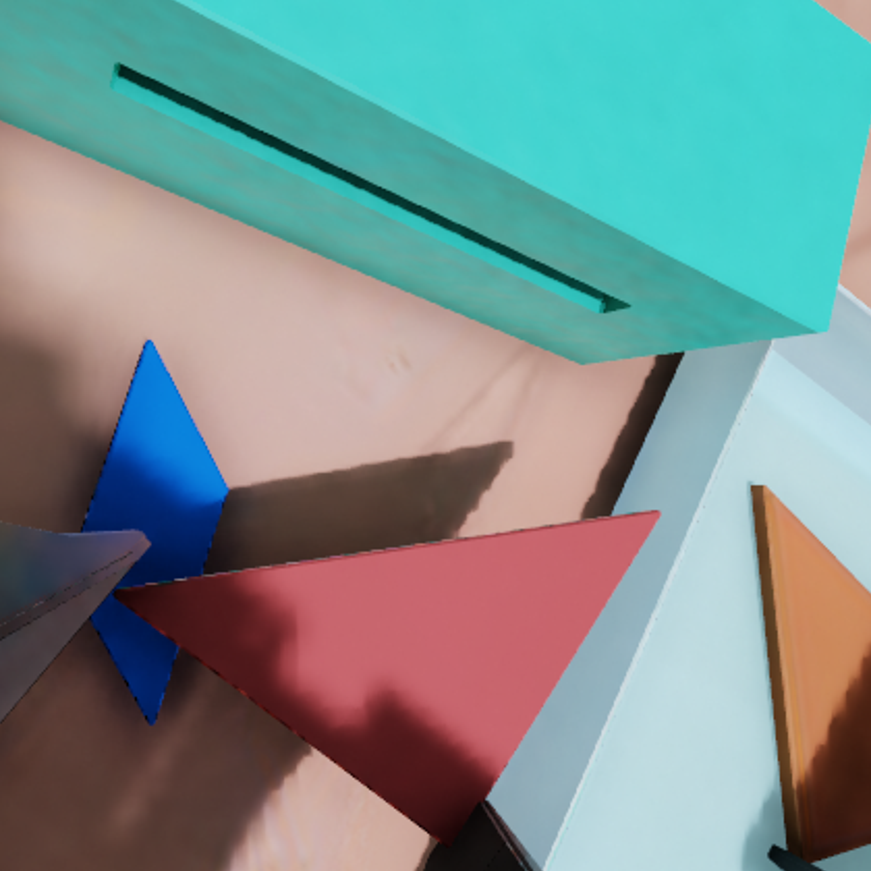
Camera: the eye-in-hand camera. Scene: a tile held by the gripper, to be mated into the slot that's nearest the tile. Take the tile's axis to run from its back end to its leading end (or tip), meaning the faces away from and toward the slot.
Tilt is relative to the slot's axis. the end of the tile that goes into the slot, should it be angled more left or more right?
right
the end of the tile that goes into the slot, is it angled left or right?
left
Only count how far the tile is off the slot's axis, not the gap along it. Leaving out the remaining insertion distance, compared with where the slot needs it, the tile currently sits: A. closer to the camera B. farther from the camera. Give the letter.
B
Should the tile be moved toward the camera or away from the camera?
toward the camera
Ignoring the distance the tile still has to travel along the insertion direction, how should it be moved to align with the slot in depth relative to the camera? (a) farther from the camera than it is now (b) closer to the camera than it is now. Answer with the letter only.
b
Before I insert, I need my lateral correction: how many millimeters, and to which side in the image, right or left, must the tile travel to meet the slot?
15.3 mm, left
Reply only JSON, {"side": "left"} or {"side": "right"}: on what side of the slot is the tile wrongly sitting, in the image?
{"side": "right"}
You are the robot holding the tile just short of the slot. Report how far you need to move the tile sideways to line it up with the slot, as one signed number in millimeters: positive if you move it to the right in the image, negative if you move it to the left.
-15.3 mm
